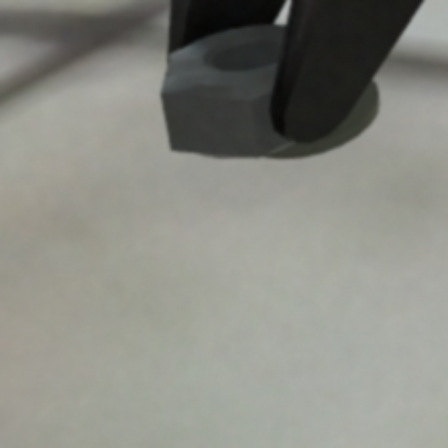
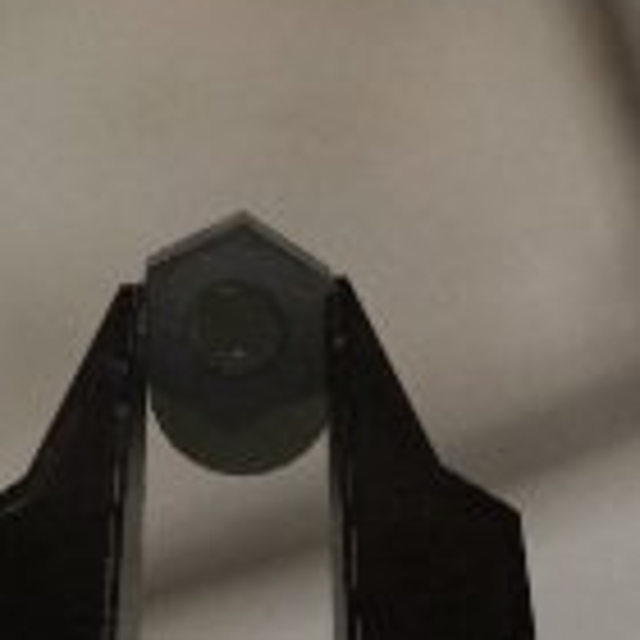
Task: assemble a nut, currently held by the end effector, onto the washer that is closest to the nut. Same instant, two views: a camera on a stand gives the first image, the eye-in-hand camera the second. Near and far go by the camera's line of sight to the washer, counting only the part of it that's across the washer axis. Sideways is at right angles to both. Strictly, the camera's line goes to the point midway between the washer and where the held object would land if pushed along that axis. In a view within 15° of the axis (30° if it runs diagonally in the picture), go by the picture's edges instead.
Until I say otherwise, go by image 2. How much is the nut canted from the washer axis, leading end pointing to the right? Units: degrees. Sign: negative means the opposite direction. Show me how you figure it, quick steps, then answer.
Leading end at [236, 311]
10 mm back along its center line: [235, 337]
If it were straight, that would be at [231, 329]
The difference has a component of 3.5 px to the right
At about 12.86 px/mm, that's 3.5 / 12.86 = 0.3 mm
Its back end leans asin(0.3 / 10) = 2° that way, so its leading end points to the left
=> -2
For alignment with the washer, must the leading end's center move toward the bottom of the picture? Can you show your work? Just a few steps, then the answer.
Leading end at [236, 311], washer at [242, 384]
Gap along the axis ≈ 1.3 mm
Pushed straight on, it lands at [236, 309]
Its miss has a component of 74.8 px toward the top of the picture
Scale that way ≈ 11.86 px/mm
Offset = 74.8 / 11.86 = 6.3 mm
=> Yes
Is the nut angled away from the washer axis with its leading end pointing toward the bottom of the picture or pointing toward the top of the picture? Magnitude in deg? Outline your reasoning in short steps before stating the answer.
Leading end at [236, 311]
10 mm back along its center line: [235, 337]
If it were straight, that would be at [231, 329]
The difference has a component of 8.5 px toward the bottom of the picture
At about 12.73 px/mm, that's 8.5 / 12.73 = 0.7 mm
Its back end leans asin(0.7 / 10) = 4° that way, so its leading end points toward the top of the picture
=> 4 degrees up
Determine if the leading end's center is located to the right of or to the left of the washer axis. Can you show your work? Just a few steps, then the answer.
Leading end at [236, 311], washer at [242, 384]
Gap along the axis ≈ 1.3 mm
Pushed straight on, it lands at [236, 309]
Its miss has a component of 7.4 px to the left
Scale that way ≈ 12.0 px/mm
Offset = 7.4 / 12.0 = 0.6 mm
=> Left
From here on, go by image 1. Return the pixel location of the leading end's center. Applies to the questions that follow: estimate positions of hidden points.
[258, 119]
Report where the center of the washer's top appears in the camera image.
[306, 99]
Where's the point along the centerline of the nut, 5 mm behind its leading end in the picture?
[253, 78]
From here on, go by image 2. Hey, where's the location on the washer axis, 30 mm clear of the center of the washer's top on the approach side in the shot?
[229, 458]
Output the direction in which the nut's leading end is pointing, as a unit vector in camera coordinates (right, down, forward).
[0.16, -0.06, 0.99]
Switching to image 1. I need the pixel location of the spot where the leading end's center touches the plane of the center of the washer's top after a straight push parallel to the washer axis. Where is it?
[260, 130]
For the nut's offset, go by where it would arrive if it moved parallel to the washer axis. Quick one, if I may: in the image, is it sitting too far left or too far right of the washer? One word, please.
left
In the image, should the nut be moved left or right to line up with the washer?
Right
